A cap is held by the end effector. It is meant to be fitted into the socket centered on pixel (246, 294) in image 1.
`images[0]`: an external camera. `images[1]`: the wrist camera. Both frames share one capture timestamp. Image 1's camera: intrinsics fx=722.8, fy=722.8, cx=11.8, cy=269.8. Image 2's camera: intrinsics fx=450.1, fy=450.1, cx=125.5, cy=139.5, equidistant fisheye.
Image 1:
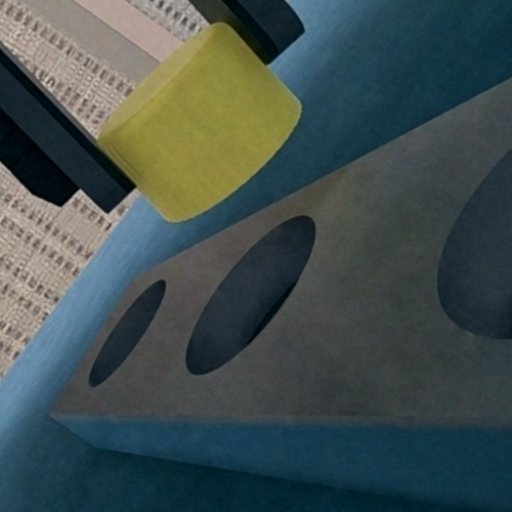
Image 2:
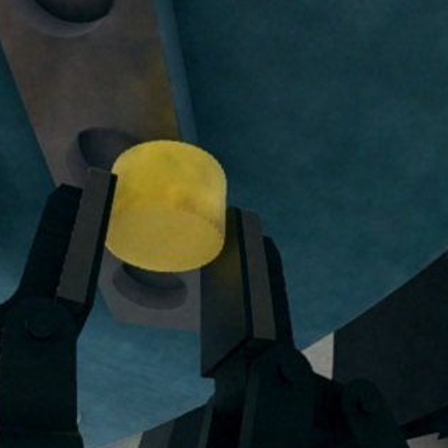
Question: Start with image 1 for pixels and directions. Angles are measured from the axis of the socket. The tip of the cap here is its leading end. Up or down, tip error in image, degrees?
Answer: Down 10°
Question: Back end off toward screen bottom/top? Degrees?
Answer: Toward screen top, 10°
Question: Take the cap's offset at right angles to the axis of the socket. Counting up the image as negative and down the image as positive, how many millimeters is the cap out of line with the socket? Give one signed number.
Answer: -16 mm
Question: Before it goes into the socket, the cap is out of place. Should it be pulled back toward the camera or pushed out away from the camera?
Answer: Pulled back
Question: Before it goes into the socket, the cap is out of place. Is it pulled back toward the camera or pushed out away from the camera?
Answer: Pushed out
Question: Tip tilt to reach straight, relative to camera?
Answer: 6° toward the camera.
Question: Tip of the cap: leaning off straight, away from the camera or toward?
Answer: Away
